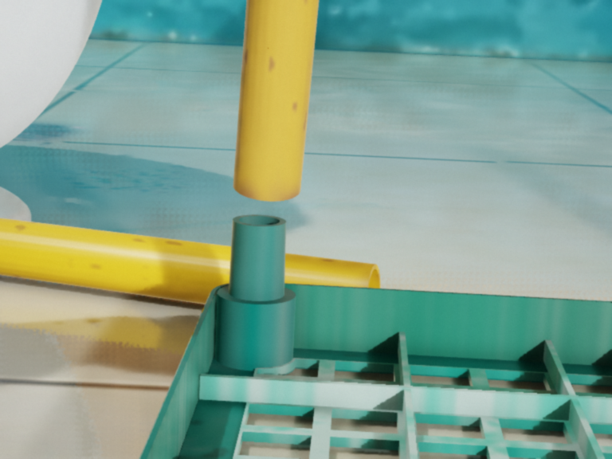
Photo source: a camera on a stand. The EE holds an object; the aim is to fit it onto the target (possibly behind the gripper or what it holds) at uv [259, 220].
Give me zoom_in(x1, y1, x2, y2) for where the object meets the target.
zoom_in(90, 0, 390, 300)
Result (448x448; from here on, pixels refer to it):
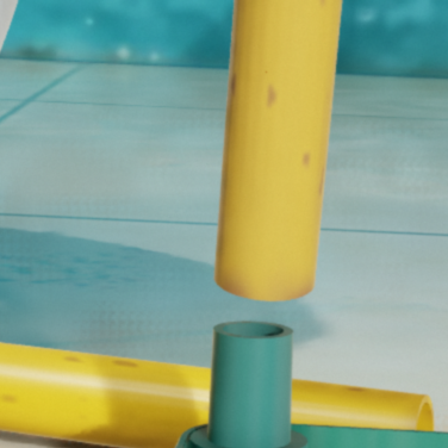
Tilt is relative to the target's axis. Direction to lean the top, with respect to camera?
Away from the camera.
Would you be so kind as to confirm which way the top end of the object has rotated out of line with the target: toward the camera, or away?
Toward
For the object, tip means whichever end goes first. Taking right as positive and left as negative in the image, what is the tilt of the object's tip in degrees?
-2°
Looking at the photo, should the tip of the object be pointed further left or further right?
It should be pointed further right.
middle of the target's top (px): [253, 329]
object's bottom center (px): [264, 280]
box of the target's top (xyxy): [212, 320, 293, 338]
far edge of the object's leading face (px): [265, 260]
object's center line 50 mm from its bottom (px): [285, 29]
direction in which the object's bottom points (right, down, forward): [-0.09, 0.90, 0.43]
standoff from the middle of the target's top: 9.9 mm
